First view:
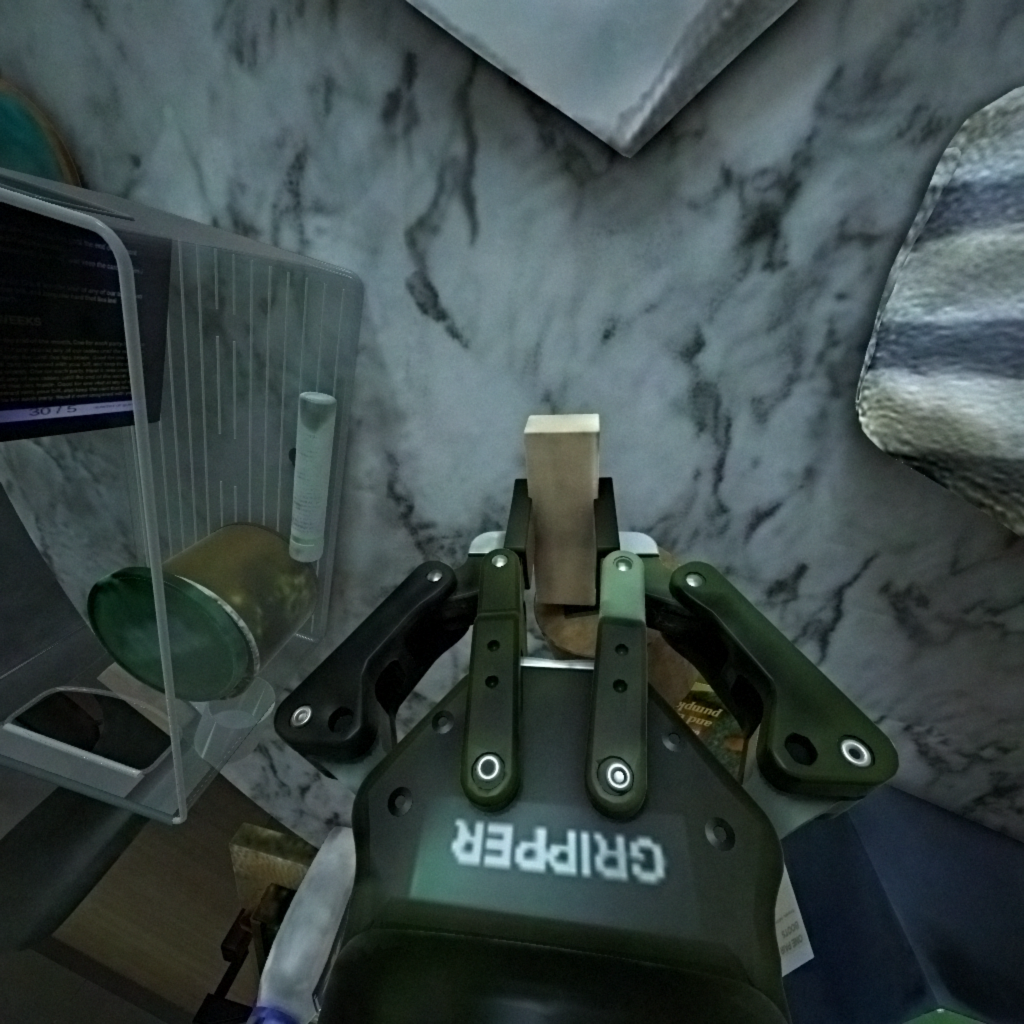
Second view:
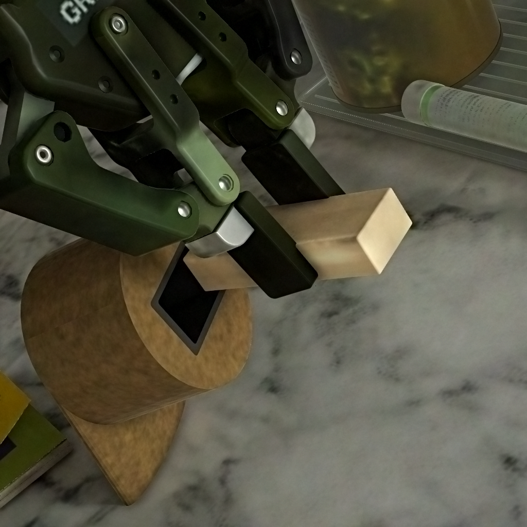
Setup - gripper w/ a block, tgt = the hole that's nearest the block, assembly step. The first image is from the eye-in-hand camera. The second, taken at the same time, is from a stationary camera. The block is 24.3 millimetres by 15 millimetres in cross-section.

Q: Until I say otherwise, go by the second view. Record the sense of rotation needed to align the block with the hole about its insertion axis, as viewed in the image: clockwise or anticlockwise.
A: anticlockwise
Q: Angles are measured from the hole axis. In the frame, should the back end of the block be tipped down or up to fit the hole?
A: up
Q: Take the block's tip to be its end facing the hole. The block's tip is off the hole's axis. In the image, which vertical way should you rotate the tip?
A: Down
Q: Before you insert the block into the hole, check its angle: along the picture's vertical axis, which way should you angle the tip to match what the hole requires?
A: Down
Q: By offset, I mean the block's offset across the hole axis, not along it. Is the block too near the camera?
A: No
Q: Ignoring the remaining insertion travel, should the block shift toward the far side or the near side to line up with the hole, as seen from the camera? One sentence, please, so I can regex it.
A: It should shift toward the near side.
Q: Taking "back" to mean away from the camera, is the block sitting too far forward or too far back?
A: too far back
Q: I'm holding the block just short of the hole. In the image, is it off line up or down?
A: up
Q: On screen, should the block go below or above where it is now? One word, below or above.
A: below
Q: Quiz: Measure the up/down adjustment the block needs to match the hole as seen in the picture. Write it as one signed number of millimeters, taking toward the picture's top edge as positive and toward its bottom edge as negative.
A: -10.6 mm
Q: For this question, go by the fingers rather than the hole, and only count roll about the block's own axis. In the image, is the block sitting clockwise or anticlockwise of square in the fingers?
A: clockwise
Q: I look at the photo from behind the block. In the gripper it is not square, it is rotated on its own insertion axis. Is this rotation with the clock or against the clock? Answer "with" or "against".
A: with
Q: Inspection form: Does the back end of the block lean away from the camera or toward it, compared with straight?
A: The back end leans 10° toward the camera.
